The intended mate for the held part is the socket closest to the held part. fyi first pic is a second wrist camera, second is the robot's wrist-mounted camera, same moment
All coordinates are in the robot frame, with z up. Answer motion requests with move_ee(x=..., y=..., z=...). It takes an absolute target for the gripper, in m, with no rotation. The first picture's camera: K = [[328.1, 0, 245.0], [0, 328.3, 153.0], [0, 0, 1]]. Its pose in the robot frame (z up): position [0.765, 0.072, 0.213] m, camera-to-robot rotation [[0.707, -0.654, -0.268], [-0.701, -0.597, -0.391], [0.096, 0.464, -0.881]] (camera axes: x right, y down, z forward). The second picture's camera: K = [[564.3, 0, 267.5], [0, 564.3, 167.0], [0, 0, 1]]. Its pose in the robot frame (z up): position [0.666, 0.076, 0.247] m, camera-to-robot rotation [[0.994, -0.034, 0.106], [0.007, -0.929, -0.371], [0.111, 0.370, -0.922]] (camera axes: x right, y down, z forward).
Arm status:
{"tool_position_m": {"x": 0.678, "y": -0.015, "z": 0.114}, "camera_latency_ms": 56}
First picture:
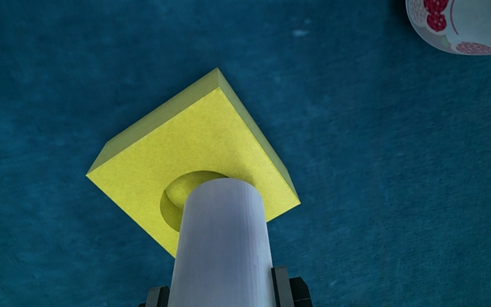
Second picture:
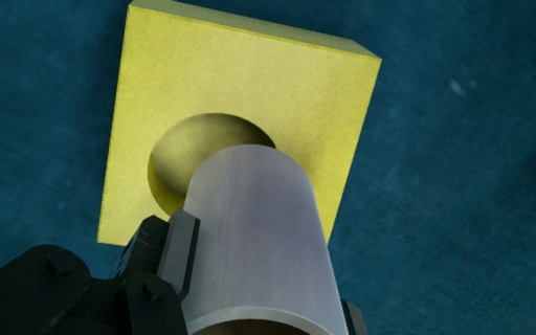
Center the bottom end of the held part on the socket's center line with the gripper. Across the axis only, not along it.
move_ee(x=0.665, y=-0.009, z=0.114)
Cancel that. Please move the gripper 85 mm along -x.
move_ee(x=0.593, y=-0.015, z=0.114)
